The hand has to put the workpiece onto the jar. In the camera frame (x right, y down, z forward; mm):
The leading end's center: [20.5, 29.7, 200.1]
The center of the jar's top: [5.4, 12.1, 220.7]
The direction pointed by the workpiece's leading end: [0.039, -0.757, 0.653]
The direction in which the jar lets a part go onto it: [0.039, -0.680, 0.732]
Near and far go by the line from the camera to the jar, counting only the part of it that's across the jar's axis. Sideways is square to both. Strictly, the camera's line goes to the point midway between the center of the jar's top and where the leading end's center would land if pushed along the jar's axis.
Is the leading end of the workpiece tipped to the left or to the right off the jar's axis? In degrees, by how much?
0.3° right

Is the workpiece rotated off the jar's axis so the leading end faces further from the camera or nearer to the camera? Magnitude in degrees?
6.3° nearer

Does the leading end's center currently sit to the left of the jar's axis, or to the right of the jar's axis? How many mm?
16 mm right

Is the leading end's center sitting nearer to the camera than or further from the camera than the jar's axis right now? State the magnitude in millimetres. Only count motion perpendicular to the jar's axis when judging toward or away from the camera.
0 mm
